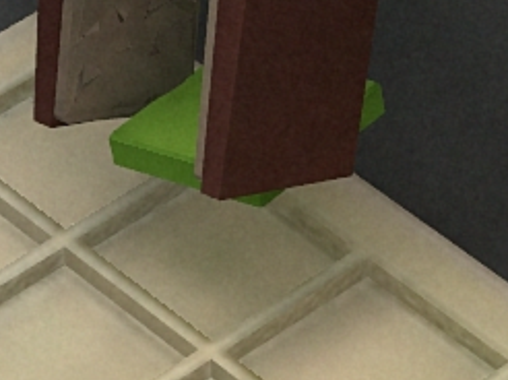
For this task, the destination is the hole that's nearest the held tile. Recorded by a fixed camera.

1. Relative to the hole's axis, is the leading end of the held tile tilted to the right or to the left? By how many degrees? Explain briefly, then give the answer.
Leading end at (249, 137)
10 mm back along its center line: (236, 72)
If it were straight, that would be at (249, 81)
The difference has a component of 13.5 px to the left
At about 7.66 px/mm, that's 13.5 / 7.66 = 1.8 mm
Its tail end leans asin(1.8 / 10) = 10° that way, so its leading end points to the right
Answer: right, 10°
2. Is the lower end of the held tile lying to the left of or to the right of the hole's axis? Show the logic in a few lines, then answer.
Leading end at (249, 137), hole at (216, 243)
Gap along the axis ≈ 19.3 mm
Pushed straight in, it lands at (248, 242)
Its miss has a component of 31.7 px to the right
Scale that way ≈ 7.41 px/mm
Offset = 31.7 / 7.41 = 4.3 mm
Answer: right
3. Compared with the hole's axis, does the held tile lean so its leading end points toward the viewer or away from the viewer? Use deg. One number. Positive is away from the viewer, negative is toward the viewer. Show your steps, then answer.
If it were straight, the held tile would be seen about 47° from end-on
It's seen about 60° from end-on
Its tail end leans 60 - 47 = 13° away from the viewer, so its leading end points toward the viewer
Answer: -13
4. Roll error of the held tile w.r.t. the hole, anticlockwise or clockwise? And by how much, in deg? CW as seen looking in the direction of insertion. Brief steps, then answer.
Across its leading end, its midline runs from (185, 185) to (311, 90)
Matched to the hole, that would run from (175, 181) to (321, 93)
So it's rolled about 9° anticlockwise
Answer: anticlockwise, 9°
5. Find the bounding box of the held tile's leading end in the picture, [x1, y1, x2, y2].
[112, 70, 386, 208]
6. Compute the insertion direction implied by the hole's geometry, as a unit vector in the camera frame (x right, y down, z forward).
[-0.01, 0.72, 0.69]
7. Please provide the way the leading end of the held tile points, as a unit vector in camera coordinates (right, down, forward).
[0.17, 0.84, 0.52]
